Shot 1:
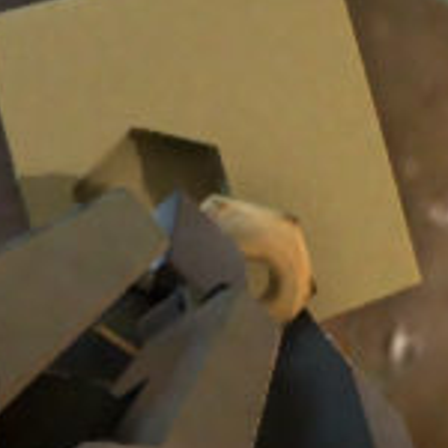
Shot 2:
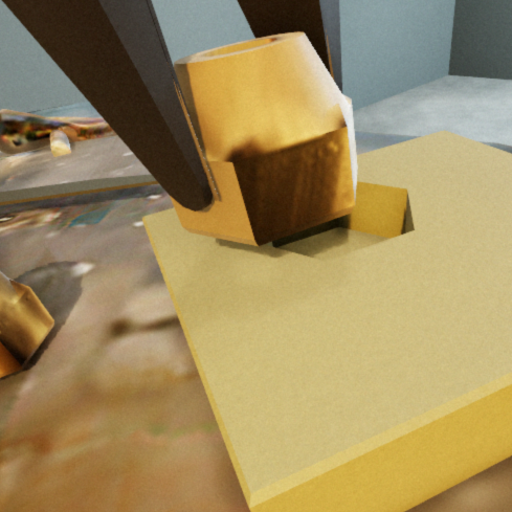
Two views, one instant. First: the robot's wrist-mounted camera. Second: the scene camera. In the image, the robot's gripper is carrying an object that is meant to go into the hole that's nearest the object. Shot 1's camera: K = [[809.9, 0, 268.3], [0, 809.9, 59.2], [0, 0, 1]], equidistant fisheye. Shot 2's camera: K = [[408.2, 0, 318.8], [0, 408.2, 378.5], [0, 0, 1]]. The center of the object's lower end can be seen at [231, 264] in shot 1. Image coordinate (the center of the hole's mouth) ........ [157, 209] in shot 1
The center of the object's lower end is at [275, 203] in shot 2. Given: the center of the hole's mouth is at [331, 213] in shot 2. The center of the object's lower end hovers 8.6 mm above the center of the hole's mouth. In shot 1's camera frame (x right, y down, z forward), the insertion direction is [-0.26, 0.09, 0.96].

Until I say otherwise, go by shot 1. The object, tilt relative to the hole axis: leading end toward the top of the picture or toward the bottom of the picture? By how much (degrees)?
up, 3 deg
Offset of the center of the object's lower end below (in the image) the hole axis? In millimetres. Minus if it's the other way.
9.8
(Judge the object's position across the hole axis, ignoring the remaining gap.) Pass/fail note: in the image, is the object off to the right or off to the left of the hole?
Off to the right
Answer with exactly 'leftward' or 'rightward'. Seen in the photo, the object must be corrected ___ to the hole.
leftward
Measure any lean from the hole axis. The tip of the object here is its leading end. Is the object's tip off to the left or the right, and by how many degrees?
The right, 2°
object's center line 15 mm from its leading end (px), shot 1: [247, 283]
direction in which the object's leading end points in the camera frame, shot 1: [-0.22, 0.04, 0.97]
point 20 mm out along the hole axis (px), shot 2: [319, 83]
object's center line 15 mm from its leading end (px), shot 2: [247, 81]
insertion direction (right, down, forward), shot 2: [0.11, 0.69, 0.72]
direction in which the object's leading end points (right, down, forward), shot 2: [0.16, 0.71, 0.69]
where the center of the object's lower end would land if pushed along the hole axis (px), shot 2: [285, 256]
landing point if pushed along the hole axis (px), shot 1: [222, 257]
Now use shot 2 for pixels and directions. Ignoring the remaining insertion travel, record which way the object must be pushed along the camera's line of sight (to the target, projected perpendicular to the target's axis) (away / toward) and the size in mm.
Away, 13.4 mm
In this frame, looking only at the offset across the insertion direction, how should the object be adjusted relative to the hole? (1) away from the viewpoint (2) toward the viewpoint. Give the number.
1
